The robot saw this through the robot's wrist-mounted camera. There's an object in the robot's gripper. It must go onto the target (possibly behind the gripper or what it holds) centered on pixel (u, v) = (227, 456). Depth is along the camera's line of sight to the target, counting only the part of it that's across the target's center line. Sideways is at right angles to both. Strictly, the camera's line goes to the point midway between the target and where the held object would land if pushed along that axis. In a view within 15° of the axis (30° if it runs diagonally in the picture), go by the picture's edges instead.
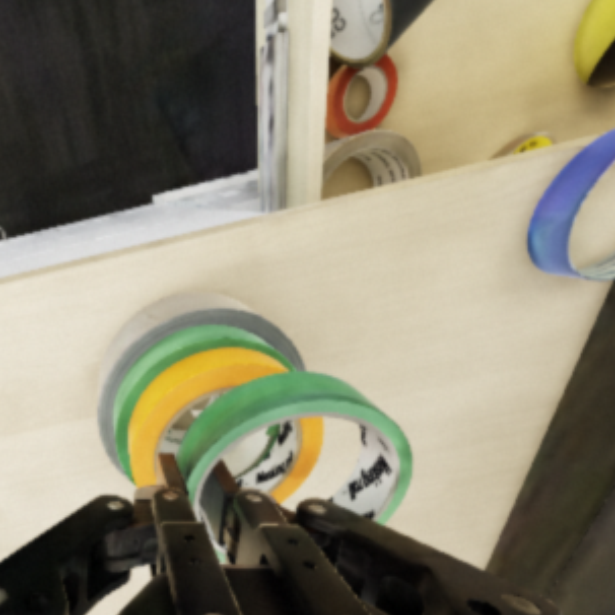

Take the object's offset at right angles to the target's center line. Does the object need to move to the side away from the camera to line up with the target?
Yes
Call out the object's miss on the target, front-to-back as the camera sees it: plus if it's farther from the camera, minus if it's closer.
-7 mm
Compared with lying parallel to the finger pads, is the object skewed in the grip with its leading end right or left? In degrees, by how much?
0.0°
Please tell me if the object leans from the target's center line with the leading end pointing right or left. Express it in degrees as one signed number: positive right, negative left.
3.6
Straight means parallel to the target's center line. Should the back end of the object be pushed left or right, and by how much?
Right, 3.6°
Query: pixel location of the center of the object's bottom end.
(273, 463)
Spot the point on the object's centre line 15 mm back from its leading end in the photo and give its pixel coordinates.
(285, 483)
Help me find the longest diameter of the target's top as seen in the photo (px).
200
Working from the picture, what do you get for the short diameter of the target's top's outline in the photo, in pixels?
156
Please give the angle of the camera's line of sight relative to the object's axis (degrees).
41.5
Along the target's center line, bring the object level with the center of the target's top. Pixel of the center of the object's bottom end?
(252, 431)
